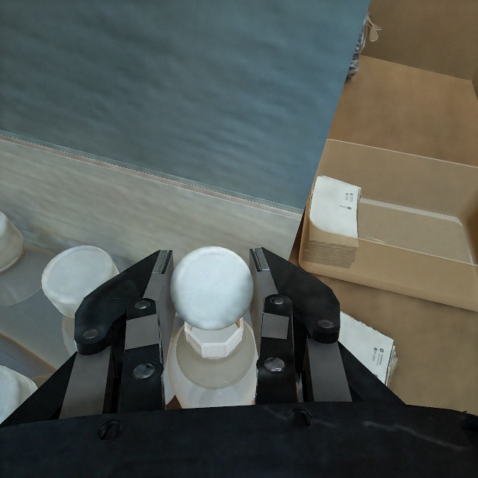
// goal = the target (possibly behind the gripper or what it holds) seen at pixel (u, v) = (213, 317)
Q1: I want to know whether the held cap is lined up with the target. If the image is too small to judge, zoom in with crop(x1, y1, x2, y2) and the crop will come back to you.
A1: crop(130, 230, 280, 380)
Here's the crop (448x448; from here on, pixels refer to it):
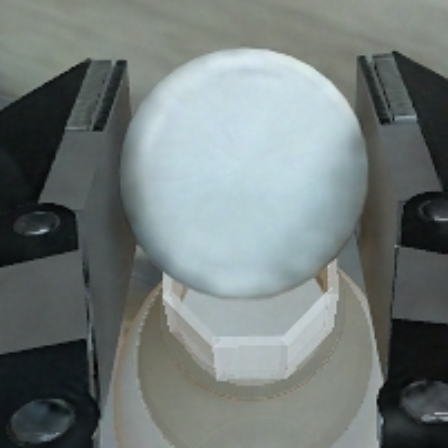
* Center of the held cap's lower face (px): [245, 183]
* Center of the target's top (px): [250, 259]
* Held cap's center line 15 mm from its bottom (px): [244, 169]
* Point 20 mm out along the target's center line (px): [248, 195]
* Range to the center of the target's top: 13.9 cm
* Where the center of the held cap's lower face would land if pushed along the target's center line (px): [246, 214]
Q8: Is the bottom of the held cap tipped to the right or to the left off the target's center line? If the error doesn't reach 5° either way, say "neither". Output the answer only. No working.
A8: neither
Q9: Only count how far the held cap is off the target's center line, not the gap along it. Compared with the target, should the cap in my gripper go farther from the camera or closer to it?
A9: It should go closer to the camera.
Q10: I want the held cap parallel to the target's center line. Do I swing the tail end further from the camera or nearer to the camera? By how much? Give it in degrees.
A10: Further, 22°
